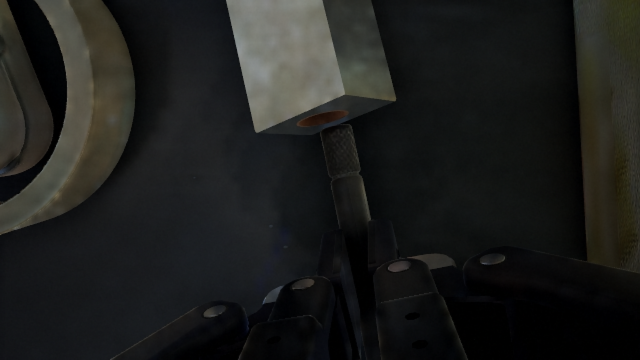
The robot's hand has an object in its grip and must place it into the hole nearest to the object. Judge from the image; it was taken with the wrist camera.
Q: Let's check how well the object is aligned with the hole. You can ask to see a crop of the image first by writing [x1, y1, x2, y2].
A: [240, 50, 400, 210]
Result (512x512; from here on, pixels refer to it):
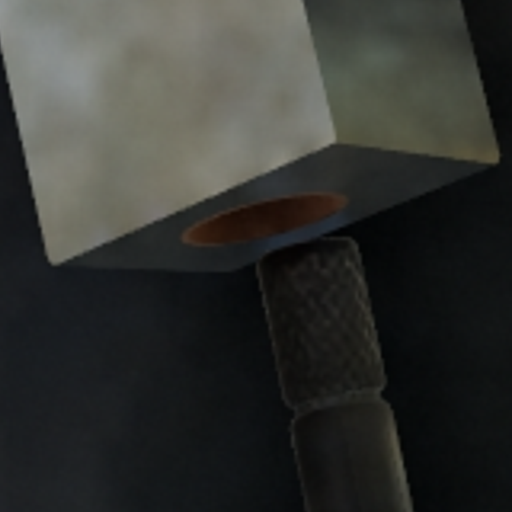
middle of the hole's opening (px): (264, 220)
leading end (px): (305, 246)
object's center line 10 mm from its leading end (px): (327, 356)
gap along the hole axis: 0.0013 m
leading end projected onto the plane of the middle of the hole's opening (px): (301, 232)
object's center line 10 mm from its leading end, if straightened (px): (331, 354)
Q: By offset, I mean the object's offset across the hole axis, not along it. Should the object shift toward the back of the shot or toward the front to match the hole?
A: Toward the front
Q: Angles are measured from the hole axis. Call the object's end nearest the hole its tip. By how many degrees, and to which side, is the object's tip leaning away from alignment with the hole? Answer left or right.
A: 2 degrees, right
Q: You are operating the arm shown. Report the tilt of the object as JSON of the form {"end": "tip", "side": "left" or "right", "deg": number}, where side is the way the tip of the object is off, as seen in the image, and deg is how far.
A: {"end": "tip", "side": "right", "deg": 2}
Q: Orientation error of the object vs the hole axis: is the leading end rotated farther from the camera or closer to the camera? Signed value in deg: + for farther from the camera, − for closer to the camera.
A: -4
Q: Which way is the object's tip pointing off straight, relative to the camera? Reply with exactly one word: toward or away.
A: toward
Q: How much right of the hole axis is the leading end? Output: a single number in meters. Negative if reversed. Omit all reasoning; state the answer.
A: 0.0029
